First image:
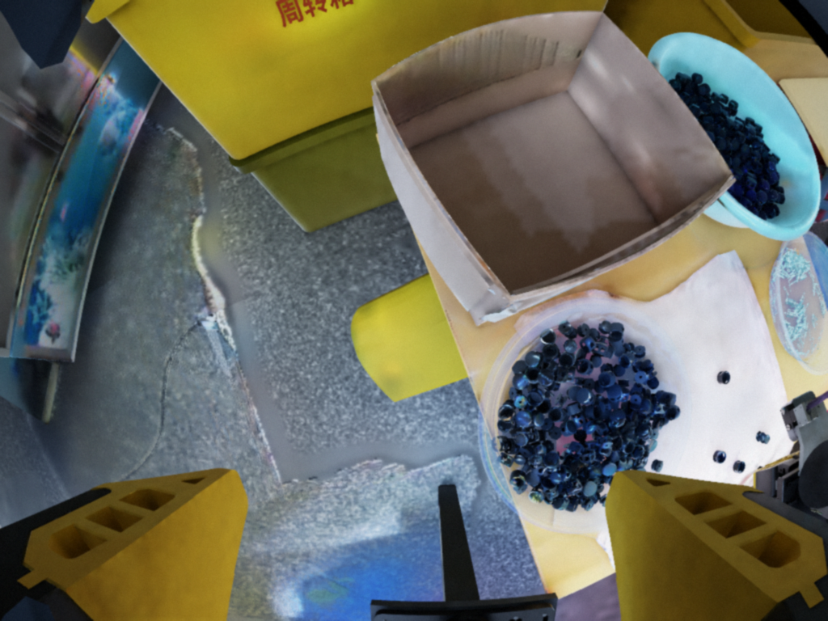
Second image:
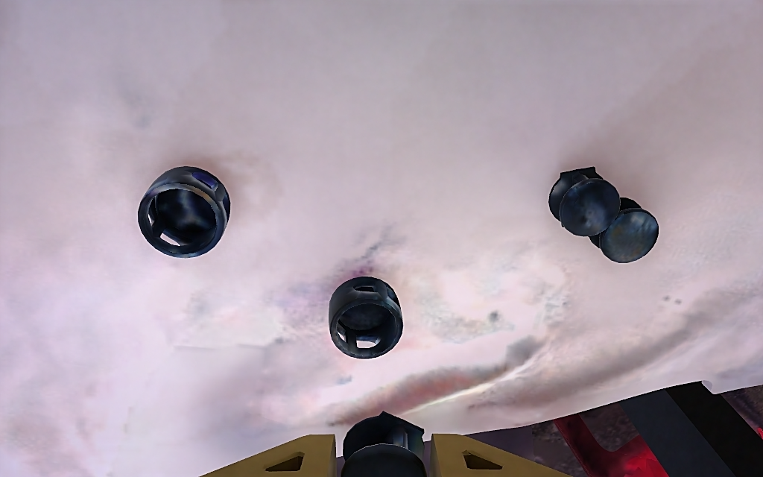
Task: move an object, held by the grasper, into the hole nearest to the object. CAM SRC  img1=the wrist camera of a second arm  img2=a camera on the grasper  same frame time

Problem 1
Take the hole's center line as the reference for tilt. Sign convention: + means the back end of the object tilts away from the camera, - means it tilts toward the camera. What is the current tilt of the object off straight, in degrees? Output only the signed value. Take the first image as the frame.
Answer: -5
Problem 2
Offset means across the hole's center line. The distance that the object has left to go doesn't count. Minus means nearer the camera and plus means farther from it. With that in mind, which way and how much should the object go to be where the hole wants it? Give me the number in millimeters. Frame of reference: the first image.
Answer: +0.9 mm
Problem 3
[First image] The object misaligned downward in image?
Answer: No
